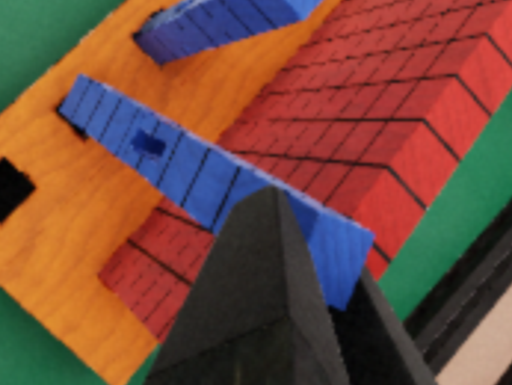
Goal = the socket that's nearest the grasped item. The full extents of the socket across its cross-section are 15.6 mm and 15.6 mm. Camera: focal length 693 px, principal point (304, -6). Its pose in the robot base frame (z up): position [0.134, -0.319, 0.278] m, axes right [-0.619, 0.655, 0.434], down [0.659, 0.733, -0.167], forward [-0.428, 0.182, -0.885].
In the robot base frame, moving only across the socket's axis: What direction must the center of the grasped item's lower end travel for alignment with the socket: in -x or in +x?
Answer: +x
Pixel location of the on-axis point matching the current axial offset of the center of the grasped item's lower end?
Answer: (89, 108)
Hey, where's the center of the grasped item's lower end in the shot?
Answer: (87, 99)
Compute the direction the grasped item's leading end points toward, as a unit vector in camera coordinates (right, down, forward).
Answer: [-0.56, -0.07, 0.83]
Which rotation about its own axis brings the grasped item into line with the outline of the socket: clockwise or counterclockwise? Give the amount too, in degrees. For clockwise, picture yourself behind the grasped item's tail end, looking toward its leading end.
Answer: Clockwise, 21°
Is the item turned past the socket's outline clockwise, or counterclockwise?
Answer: counterclockwise
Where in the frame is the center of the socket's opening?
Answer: (86, 108)
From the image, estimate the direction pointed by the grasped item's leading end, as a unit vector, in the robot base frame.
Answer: [-0.05, -0.27, -0.96]
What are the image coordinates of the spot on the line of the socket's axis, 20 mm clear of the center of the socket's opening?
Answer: (96, 107)
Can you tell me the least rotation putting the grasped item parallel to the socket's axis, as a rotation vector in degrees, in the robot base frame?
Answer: [16, -3, 0]
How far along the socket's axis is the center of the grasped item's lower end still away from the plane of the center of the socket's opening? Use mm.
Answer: Unclear from nearly end-on: probably 0 to 20 mm. A look from the side would settle it.
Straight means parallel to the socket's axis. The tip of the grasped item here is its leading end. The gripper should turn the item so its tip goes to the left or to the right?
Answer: So the tip goes to the right.
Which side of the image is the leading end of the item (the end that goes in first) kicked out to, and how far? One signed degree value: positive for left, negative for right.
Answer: 9°
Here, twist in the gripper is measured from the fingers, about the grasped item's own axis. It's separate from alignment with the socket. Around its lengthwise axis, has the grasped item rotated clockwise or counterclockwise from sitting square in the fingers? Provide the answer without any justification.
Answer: Counterclockwise
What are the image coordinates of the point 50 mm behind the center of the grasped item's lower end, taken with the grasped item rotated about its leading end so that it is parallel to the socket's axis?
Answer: (116, 93)
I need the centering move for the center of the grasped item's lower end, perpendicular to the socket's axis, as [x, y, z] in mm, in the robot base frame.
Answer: [1.6, 2.5, 0.0]
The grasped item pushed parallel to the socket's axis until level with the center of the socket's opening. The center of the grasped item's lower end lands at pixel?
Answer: (85, 100)
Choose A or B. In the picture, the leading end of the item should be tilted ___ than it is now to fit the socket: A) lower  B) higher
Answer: A
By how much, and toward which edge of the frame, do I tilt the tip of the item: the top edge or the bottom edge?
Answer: 13° toward the bottom edge
